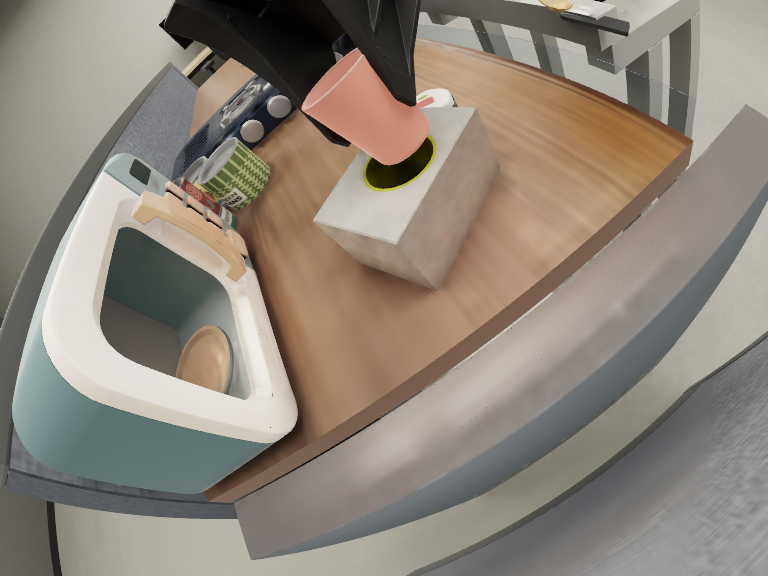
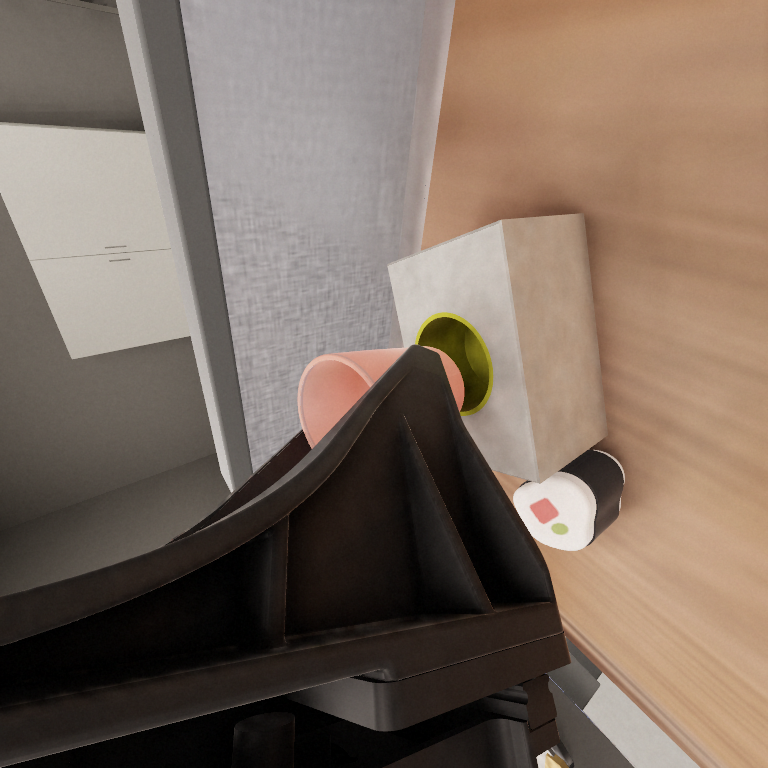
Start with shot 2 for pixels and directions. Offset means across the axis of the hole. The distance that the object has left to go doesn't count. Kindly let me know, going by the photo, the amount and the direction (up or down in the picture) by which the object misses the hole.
Down, 5.0 mm

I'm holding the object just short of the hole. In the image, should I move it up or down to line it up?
up

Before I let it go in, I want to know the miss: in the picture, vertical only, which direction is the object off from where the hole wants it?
Down

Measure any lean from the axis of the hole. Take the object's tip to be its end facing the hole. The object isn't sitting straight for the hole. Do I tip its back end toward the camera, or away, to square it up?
Away

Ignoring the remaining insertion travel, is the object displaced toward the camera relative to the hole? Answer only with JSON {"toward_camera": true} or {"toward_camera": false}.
{"toward_camera": false}
